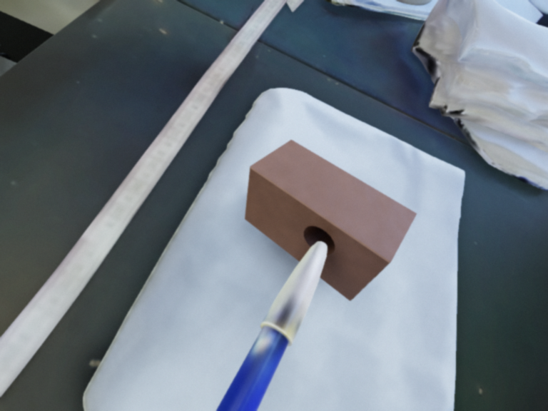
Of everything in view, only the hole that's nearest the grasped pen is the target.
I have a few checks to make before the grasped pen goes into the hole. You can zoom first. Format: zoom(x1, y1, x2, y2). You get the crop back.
zoom(260, 200, 380, 320)
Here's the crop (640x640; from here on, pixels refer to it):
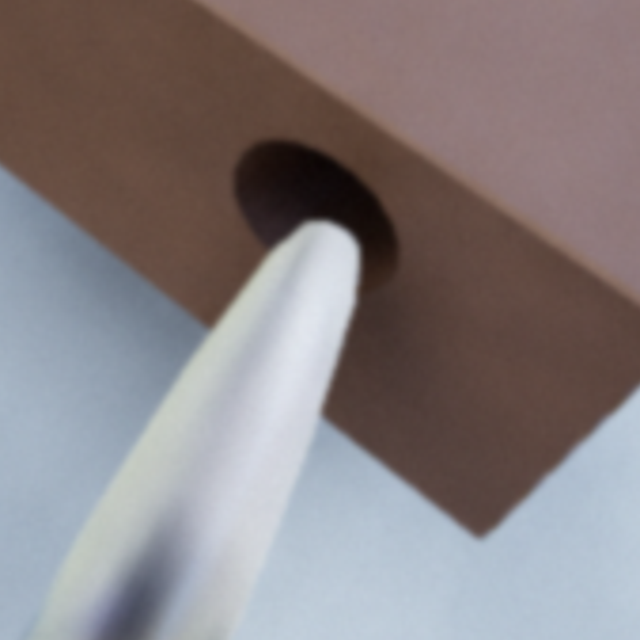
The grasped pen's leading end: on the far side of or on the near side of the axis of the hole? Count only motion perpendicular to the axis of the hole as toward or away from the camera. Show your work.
Leading end at [331, 239], hole at [313, 218]
Gap along the axis ≈ 3.4 mm
Pushed straight in, it lands at [355, 209]
Its miss has a component of 34.6 px to the near side
Scale that way ≈ 8.48 px/mm
Offset = 34.6 / 8.48 = 4.1 mm
Answer: near side
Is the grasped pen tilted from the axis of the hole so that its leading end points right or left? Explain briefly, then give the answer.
Leading end at [331, 239]
20 mm back along its center line: [212, 472]
If it were straight, that would be at [163, 443]
The difference has a component of 56.4 px right
At about 17.22 px/mm, that's 56.4 / 17.22 = 3.3 mm
Its tail end leans asin(3.3 / 20) = 9° that way, so its leading end points left
Answer: left
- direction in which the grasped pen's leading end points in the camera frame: [0.48, -0.59, 0.65]
